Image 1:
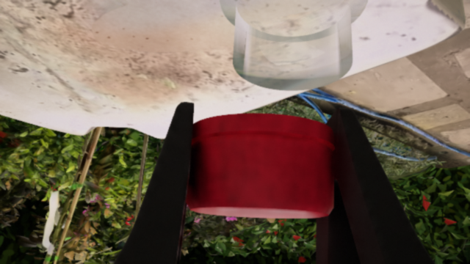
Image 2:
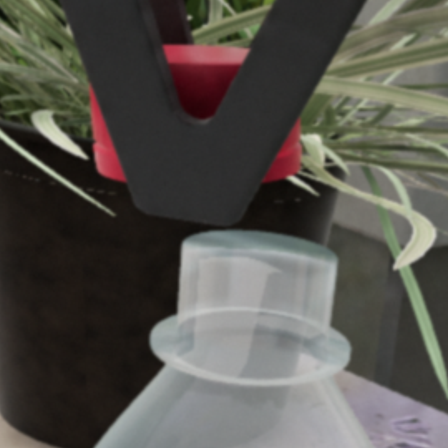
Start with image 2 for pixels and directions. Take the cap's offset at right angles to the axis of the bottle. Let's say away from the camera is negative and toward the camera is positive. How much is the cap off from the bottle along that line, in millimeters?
-6 mm
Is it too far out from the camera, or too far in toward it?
Too far out from the camera, 6 mm.
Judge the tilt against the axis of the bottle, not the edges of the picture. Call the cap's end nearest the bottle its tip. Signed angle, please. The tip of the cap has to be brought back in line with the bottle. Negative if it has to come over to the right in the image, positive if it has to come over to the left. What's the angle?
7°
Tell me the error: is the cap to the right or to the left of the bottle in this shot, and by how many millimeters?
To the left, 10 millimeters
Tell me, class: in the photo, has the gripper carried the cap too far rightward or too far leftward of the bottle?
It has carried it too far leftward.
